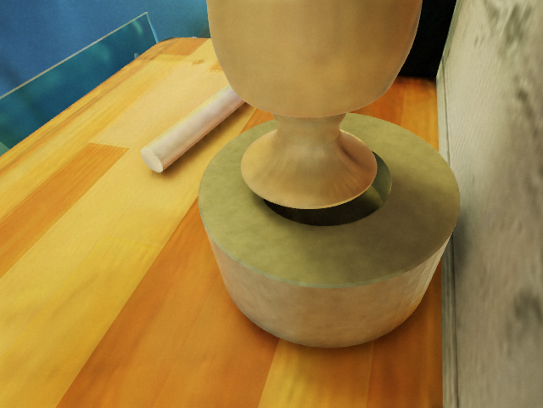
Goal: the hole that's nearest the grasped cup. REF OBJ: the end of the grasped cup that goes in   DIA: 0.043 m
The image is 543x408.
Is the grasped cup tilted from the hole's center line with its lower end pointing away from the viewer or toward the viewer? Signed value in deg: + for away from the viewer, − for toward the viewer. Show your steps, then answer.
If it were straight, the grasped cup would be seen about 51° from end-on
It's seen about 54° from end-on
Its back end leans 54 - 51 = 3° away from the viewer, so its lower end points toward the viewer
Answer: -3

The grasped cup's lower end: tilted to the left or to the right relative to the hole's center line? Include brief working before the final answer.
Lower end at (307, 167)
30 mm back along its center line: (309, 75)
If it were straight, that would be at (305, 78)
The difference has a component of 3.6 px to the right
At about 3.81 px/mm, that's 3.6 / 3.81 = 0.9 mm
Its back end leans asin(0.9 / 30) = 2° that way, so its lower end points to the left
Answer: Left
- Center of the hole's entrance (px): (322, 175)
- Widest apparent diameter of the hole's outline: 135 px
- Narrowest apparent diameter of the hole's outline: 88 px
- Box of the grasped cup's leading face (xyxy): [242, 133, 375, 212]
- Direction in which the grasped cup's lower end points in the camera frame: [0.05, 0.74, 0.67]
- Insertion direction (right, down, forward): [0.09, 0.70, 0.71]
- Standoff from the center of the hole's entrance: 3.7 mm
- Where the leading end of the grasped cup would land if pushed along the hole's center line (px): (307, 176)
